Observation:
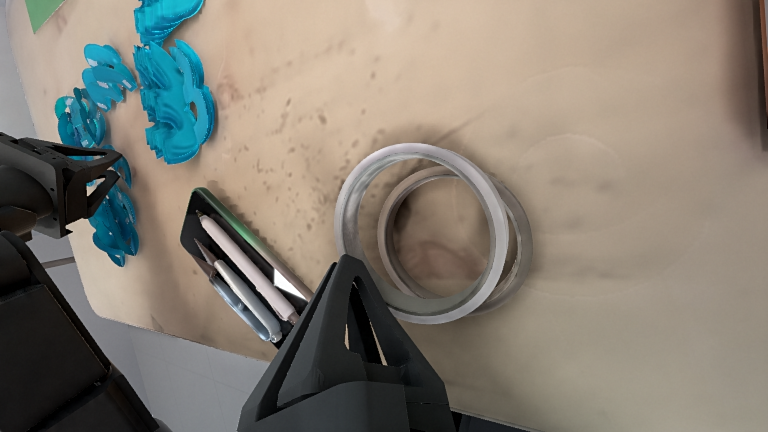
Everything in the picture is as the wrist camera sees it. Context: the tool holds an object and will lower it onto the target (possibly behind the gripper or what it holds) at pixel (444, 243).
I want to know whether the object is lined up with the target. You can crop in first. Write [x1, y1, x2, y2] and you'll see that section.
[260, 42, 650, 432]
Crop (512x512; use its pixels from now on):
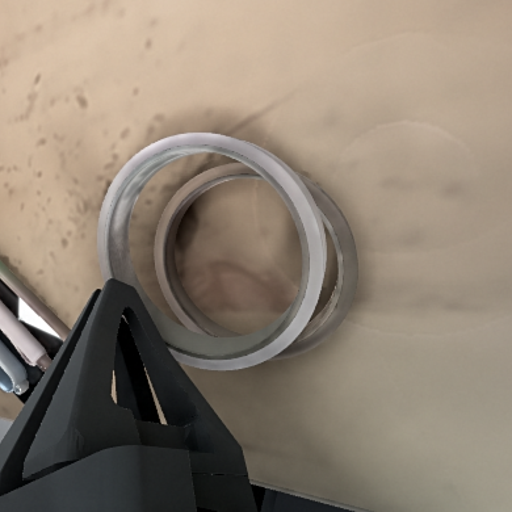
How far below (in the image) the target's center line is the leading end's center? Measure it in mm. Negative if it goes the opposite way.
-7.2
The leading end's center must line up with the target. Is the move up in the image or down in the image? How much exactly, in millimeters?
7.2 mm down
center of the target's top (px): (241, 265)
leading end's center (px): (206, 247)
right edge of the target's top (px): (358, 281)
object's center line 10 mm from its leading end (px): (197, 252)
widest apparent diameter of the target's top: 212 px
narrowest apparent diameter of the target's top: 191 px
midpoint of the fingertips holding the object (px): (114, 288)
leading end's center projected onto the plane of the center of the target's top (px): (211, 245)
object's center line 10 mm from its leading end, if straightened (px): (197, 253)
